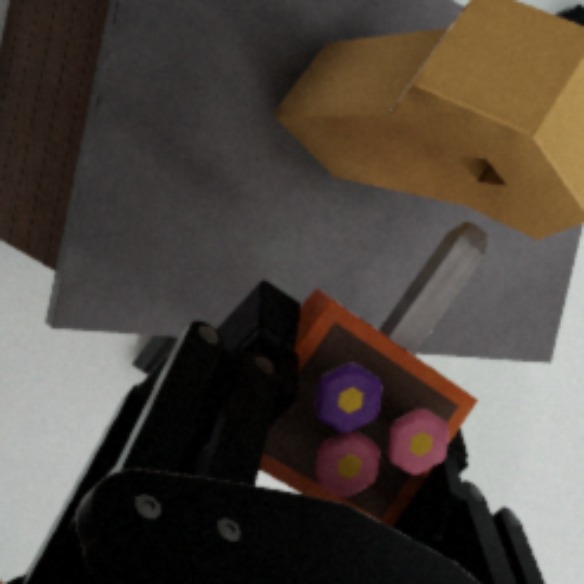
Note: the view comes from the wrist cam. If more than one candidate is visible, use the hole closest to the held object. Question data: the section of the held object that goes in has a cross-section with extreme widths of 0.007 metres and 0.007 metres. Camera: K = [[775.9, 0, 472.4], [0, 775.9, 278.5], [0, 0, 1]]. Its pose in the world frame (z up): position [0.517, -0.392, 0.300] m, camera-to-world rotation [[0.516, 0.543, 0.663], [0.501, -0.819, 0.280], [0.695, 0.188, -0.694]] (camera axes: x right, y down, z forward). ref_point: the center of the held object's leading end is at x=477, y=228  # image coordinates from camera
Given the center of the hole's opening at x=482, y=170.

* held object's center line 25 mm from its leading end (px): x=405, y=330
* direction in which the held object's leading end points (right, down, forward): [0.57, -0.82, 0.12]
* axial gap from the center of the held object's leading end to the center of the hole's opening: 10.2 mm
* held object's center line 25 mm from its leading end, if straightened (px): x=411, y=332
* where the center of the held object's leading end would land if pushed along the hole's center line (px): x=502, y=188
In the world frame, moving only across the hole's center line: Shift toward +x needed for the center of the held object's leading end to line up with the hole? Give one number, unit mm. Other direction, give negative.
-5.2
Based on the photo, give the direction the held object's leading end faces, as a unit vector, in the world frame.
[-0.07, 0.98, 0.16]
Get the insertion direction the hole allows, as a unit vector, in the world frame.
[0.00, 1.00, 0.00]
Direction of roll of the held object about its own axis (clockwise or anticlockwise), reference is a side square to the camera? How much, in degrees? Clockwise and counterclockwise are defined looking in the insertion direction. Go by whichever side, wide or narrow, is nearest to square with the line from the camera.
Hard to tell from this view: probably between 30° clockwise and 2° anticlockwise. I'd look again from closer, or from another side.
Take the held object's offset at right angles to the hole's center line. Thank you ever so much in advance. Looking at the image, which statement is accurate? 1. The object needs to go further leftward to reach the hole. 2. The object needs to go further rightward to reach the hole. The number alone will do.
1
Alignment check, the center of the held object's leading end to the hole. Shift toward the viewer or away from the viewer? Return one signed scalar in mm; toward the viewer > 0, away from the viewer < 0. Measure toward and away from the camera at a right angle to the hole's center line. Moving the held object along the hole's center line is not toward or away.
+1.9
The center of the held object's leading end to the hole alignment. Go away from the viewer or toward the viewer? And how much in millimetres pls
1.9 mm toward
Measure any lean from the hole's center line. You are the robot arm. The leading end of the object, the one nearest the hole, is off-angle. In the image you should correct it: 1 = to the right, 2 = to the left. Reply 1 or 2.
2
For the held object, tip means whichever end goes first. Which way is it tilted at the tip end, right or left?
right
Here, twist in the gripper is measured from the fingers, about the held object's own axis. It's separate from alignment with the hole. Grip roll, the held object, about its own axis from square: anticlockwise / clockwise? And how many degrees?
Can't tell exactly from this view: somewhere between 13° clockwise and 19° anticlockwise. I'd look again from closer, or from another side.
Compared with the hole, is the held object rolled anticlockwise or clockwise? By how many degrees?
Hard to tell from this view: somewhere between 7° anticlockwise and 39° anticlockwise. A closer look or another angle would help.
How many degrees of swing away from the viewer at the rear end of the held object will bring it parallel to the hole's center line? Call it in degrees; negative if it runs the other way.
-10
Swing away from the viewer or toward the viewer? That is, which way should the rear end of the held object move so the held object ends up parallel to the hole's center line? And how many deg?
10° toward
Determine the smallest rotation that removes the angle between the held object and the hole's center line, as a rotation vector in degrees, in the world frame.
[-9, 0, -4]
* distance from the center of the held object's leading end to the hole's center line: 5.6 mm
